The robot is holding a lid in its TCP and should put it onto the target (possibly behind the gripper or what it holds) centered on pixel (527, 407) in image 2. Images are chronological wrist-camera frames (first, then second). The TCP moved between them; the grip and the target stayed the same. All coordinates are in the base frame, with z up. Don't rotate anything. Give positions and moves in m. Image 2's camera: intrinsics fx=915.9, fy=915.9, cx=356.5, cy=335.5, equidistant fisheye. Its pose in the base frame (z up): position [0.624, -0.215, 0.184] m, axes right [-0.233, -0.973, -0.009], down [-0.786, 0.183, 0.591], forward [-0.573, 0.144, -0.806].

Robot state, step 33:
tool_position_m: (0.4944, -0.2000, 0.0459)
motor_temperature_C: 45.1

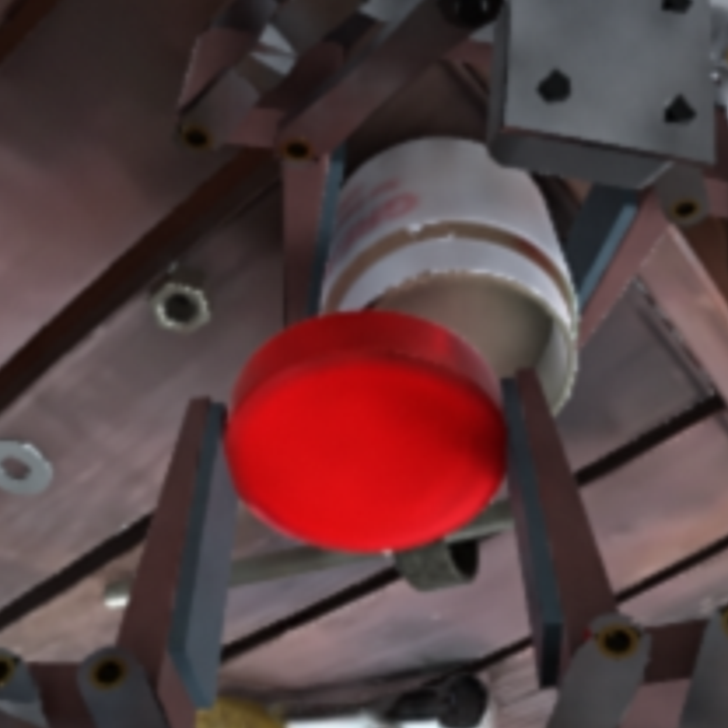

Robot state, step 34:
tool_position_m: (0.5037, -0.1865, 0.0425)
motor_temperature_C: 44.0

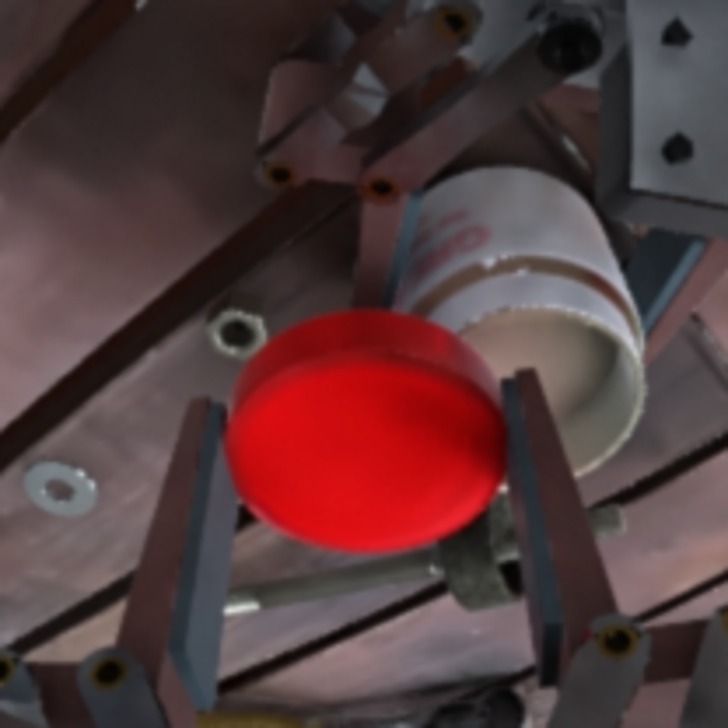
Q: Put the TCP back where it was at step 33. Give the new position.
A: (0.4944, -0.2000, 0.0459)
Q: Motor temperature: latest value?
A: 44.0 C
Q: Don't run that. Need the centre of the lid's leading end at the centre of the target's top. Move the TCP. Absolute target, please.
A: (0.4965, -0.2192, 0.0393)
